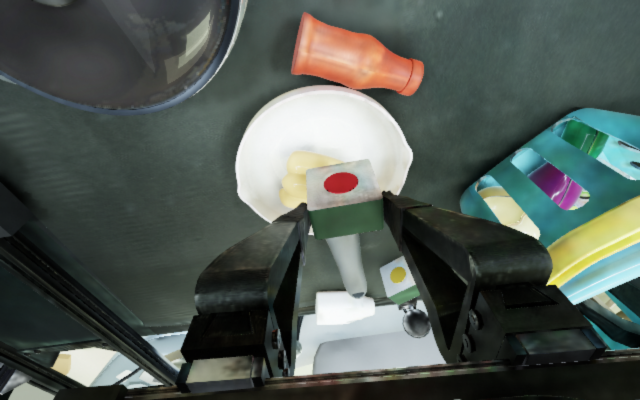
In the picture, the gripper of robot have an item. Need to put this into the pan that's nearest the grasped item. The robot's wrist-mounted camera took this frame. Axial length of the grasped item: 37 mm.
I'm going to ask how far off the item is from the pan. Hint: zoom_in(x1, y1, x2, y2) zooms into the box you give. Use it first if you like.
zoom_in(170, 0, 540, 370)
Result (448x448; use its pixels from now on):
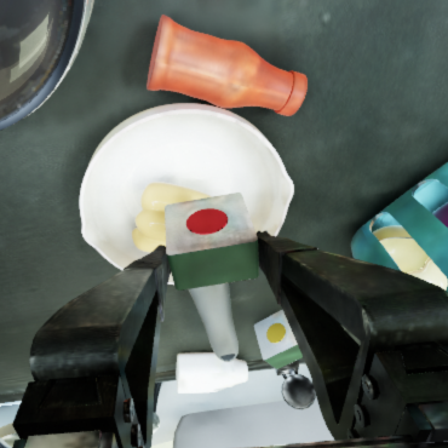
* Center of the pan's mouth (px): (185, 212)
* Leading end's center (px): (205, 216)
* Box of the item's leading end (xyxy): [164, 191, 243, 238]
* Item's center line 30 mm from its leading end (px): (212, 256)
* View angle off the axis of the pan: 35 deg
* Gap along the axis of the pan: 22.5 mm
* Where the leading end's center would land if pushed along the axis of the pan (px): (200, 192)
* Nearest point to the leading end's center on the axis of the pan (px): (188, 237)
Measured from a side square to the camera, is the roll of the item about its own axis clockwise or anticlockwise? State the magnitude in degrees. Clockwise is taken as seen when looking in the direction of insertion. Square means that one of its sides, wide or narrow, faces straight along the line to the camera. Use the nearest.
Clockwise, 2 deg
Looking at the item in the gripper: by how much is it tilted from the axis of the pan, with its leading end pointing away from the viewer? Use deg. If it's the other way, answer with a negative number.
0
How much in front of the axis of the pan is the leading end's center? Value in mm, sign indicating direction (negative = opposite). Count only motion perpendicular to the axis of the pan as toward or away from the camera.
+11.9
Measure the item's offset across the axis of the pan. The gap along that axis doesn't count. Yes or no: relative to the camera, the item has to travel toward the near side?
No
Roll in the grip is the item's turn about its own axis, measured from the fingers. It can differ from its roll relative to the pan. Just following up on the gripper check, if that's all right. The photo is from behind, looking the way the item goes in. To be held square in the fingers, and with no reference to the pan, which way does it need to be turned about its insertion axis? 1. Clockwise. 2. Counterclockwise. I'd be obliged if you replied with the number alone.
1
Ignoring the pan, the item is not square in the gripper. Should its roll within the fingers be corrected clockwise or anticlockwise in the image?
Clockwise
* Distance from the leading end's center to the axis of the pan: 15.5 mm
